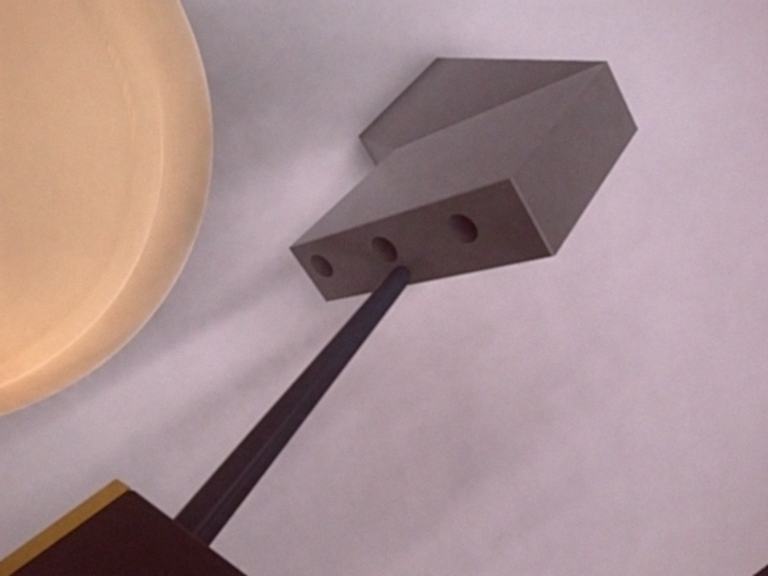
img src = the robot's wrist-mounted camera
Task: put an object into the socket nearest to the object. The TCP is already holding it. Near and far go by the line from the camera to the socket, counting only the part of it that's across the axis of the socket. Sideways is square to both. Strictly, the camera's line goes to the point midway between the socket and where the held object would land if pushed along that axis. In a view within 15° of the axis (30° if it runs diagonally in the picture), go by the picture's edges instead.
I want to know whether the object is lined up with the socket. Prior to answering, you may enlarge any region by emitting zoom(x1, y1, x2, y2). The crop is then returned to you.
zoom(330, 210, 500, 380)
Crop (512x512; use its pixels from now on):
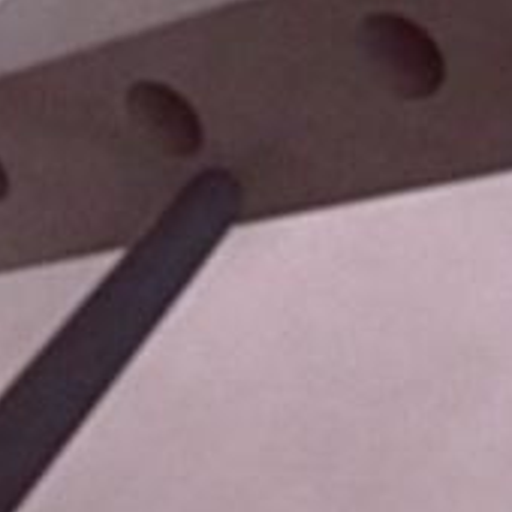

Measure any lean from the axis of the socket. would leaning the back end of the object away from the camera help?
no

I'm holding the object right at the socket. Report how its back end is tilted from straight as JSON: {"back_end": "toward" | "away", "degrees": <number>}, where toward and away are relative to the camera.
{"back_end": "away", "degrees": 5}

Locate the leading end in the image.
(228, 180)

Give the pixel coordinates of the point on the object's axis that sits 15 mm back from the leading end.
(108, 328)

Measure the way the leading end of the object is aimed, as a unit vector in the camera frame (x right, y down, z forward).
[0.54, -0.65, 0.54]

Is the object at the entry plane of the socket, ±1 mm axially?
Yes

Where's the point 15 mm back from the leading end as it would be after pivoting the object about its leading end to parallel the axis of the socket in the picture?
(110, 317)

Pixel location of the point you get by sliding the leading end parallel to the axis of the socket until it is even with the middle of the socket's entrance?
(233, 175)
